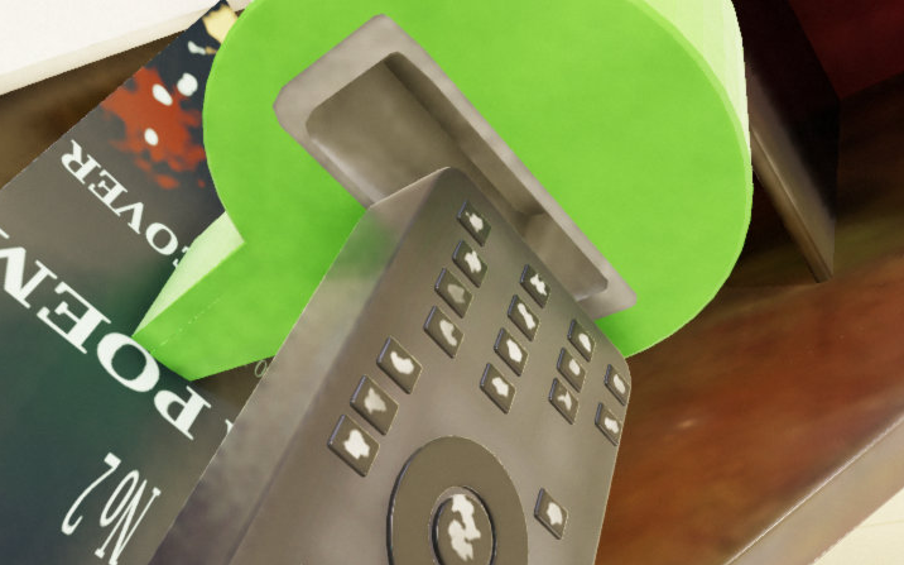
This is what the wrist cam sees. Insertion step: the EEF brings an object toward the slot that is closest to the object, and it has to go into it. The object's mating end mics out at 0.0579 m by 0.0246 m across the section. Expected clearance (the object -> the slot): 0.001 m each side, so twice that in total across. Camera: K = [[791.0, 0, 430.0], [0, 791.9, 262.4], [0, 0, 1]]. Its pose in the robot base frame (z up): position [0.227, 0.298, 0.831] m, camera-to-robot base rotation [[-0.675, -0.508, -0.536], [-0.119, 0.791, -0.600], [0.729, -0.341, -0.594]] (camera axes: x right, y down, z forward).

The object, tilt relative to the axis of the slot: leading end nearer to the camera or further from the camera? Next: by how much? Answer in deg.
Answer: 1° nearer

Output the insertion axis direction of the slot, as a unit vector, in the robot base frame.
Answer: [-0.17, -0.99, 0.00]

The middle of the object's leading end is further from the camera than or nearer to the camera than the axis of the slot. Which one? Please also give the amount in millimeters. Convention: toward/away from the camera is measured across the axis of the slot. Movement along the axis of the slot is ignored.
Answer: 13.8 mm further

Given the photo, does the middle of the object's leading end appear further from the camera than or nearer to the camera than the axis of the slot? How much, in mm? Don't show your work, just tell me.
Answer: 13.8 mm further

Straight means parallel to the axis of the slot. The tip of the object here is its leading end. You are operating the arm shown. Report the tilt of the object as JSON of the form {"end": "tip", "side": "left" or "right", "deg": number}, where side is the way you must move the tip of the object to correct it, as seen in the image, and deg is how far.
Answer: {"end": "tip", "side": "left", "deg": 6}

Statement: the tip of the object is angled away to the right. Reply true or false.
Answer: true

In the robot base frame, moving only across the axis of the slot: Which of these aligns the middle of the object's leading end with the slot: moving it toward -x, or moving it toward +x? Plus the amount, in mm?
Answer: 17.7 mm +x

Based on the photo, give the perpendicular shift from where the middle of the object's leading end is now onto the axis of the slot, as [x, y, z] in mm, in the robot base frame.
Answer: [17.7, -3.1, 2.8]

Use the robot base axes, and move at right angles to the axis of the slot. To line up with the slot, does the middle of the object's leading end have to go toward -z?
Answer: no
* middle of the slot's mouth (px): (459, 207)
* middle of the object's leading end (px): (504, 284)
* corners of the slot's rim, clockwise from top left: (293, 122), (401, 45), (614, 287), (502, 329)
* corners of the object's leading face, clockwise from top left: (372, 205), (460, 159), (632, 361), (540, 384)
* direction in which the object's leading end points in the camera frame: [0.33, -0.67, 0.66]
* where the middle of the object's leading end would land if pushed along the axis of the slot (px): (506, 275)
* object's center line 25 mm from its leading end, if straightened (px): (479, 390)
